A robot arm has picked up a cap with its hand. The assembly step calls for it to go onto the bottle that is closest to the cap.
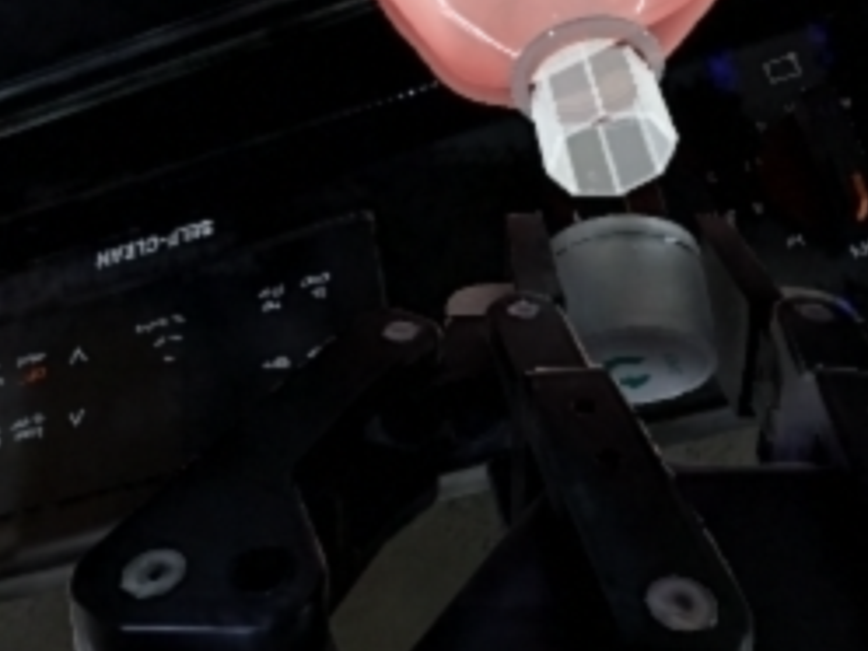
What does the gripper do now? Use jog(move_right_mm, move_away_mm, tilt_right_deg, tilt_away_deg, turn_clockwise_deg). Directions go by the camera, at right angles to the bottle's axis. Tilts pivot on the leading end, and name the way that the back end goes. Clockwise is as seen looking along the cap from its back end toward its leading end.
jog(4.5, -14.2, 6, 1, 0)
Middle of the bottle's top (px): (611, 156)
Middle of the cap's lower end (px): (618, 259)
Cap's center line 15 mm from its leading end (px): (628, 328)
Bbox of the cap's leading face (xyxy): [538, 212, 699, 300]
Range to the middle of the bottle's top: 16.7 cm
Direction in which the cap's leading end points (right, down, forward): [0.00, -0.73, 0.69]
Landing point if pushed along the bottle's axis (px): (601, 203)
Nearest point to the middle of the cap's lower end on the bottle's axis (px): (629, 213)
